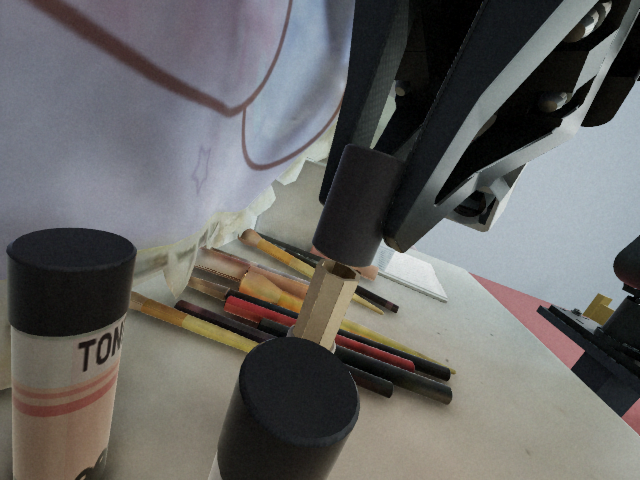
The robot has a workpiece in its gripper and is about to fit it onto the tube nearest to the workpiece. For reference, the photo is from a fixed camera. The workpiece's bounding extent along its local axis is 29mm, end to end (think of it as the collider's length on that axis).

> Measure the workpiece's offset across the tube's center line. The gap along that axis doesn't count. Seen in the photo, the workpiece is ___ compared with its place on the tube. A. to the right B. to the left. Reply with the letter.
B
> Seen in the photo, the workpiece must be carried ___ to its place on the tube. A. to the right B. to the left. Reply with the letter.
A
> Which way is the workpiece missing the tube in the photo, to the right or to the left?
It's missing it to the left.
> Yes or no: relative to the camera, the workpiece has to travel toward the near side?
No
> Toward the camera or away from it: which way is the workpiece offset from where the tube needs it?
Toward
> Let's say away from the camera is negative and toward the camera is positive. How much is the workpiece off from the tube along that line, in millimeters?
+1.3 mm
